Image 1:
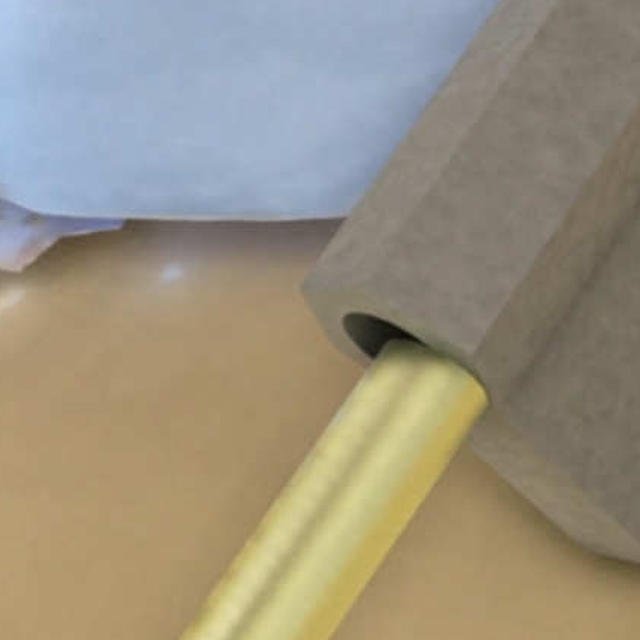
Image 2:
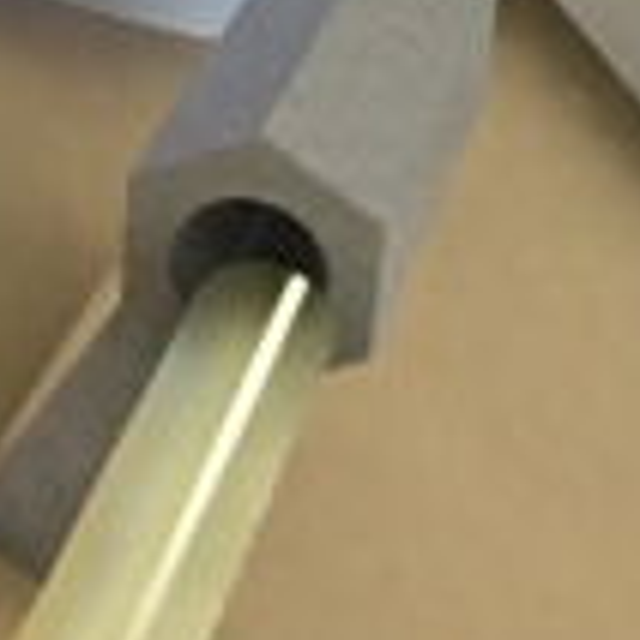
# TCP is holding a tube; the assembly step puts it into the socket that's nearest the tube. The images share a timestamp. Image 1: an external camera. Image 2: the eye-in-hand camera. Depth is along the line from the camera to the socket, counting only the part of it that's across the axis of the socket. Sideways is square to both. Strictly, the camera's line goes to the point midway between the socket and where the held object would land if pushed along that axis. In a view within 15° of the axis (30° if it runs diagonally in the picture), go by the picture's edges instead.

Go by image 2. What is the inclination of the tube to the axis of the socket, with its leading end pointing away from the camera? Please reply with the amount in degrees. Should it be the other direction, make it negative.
1
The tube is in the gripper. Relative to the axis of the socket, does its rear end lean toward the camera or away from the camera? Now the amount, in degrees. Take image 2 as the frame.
toward, 1°
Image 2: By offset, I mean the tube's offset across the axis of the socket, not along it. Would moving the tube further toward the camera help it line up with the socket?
Yes
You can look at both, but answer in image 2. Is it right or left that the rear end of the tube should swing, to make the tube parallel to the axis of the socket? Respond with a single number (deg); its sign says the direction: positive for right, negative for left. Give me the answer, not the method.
-1
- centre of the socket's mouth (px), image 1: [397, 351]
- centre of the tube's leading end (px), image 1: [435, 375]
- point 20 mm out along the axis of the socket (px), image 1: [300, 495]
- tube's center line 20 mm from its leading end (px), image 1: [335, 520]
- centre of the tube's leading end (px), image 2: [261, 327]
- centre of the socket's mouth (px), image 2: [248, 271]
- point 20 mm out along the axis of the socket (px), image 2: [187, 384]
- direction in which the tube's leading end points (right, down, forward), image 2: [0.22, -0.49, 0.85]
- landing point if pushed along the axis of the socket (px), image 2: [263, 323]
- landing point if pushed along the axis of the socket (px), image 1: [438, 370]
